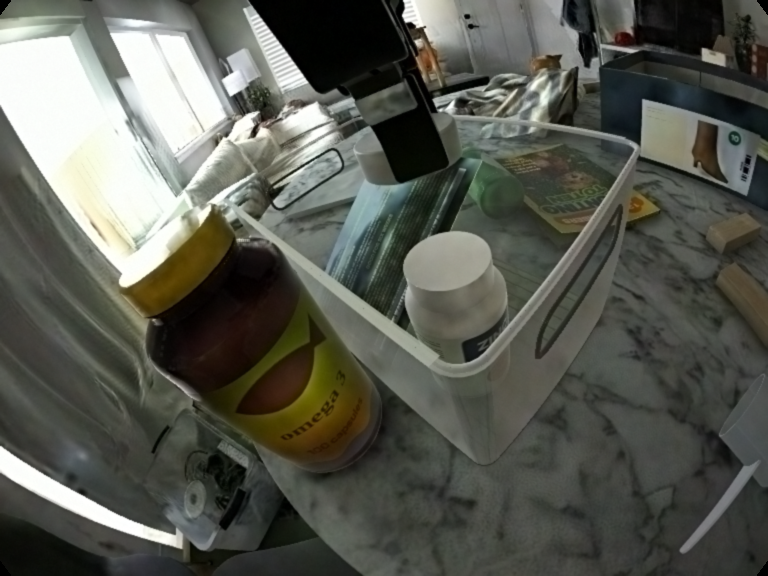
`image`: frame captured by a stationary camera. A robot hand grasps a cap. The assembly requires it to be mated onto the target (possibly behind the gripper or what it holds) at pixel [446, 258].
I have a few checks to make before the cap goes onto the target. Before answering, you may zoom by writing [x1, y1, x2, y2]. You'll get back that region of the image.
[300, 90, 550, 340]
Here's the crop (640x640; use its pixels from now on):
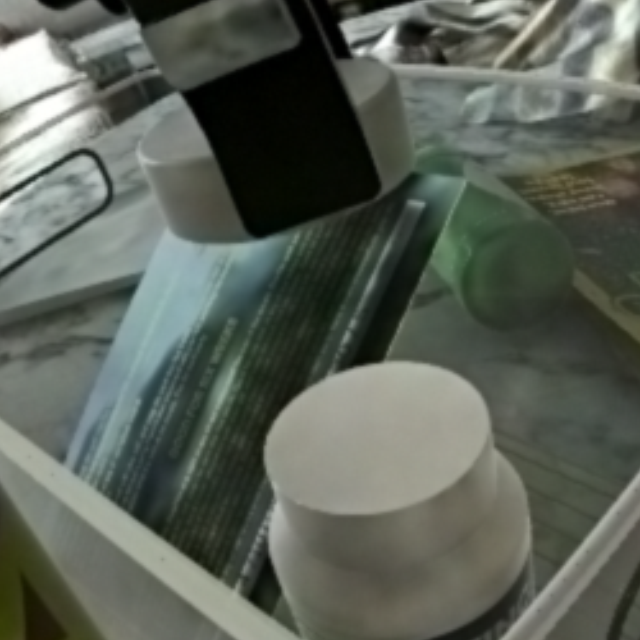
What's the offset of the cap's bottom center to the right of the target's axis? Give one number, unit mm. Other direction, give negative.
-2.6
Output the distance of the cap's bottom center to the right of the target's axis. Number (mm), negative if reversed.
-2.6
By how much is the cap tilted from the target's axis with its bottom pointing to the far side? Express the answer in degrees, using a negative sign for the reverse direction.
-1
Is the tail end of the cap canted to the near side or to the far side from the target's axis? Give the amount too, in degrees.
Far side, 1°
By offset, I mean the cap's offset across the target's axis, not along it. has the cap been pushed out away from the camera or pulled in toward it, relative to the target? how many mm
pushed out away from the camera, 28.5 mm
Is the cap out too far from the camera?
Yes
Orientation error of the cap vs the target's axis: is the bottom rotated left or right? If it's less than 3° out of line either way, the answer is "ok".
ok
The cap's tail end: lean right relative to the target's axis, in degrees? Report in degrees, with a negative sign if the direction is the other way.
-1
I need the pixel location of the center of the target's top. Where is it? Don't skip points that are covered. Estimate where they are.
(374, 430)
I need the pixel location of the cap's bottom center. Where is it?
(289, 180)
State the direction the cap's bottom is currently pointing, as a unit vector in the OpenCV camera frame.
[0.33, 0.70, 0.64]
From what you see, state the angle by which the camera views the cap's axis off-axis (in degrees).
70°
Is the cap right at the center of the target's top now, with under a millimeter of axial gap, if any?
No
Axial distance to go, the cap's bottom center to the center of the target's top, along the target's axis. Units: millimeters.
37.7 mm
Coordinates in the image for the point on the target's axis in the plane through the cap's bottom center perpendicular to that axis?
(324, 242)
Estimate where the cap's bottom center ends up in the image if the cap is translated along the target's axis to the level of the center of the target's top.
(338, 347)
